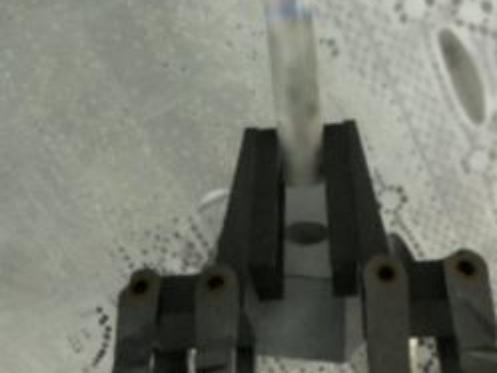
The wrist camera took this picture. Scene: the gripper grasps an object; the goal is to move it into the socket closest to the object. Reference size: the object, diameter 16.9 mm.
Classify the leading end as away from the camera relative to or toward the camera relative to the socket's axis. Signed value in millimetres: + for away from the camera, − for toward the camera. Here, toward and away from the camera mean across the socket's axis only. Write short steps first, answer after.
Leading end at (304, 177), socket at (306, 232)
Gap along the axis ≈ 21.9 mm
Pushed straight in, it lands at (305, 231)
Its miss has a component of 1.3 px away from the camera
Scale that way ≈ 1.33 px/mm
Offset = 1.3 / 1.33 = 1.0 mm
=> 1.0
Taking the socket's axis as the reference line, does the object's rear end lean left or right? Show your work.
Leading end at (304, 177)
50 mm back along its center line: (291, 43)
If it were straight, that would be at (303, 41)
The difference has a component of 11.6 px left
At about 2.97 px/mm, that's 11.6 / 2.97 = 3.9 mm
Its rear end leans asin(3.9 / 50) = 4° that way, so its leading end points right
=> left
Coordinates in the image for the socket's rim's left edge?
(283, 232)
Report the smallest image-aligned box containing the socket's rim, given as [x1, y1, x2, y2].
[283, 221, 330, 245]
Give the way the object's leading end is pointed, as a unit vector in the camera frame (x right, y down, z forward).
[0.09, 0.94, 0.33]
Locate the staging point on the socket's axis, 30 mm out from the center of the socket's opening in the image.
(305, 158)
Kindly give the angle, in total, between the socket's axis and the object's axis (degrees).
6°
